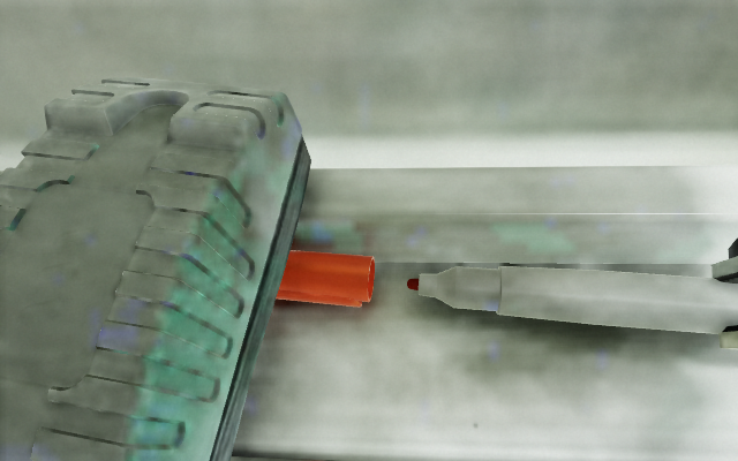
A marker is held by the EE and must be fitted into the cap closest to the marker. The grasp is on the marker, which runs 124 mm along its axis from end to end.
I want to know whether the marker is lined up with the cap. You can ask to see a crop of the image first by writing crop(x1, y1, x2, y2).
crop(330, 200, 480, 350)
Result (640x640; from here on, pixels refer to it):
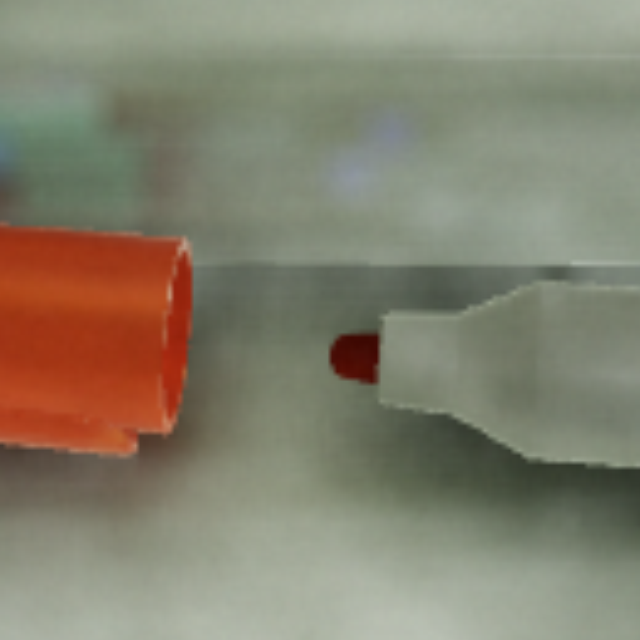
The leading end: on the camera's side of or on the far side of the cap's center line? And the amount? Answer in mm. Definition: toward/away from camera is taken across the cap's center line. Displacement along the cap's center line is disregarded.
Can't tell exactly from this view: somewhere between 8.0 mm to the camera's side and 5.0 mm to the far side. A closer look or another angle would help.
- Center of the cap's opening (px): [177, 335]
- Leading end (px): [329, 355]
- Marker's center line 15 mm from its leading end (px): [521, 368]
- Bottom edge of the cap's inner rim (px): [169, 422]
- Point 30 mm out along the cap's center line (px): [550, 370]
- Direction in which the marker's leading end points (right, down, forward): [-0.99, -0.06, 0.15]
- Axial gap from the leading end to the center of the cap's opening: 12.6 mm
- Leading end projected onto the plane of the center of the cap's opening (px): [173, 340]
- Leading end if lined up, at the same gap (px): [331, 350]
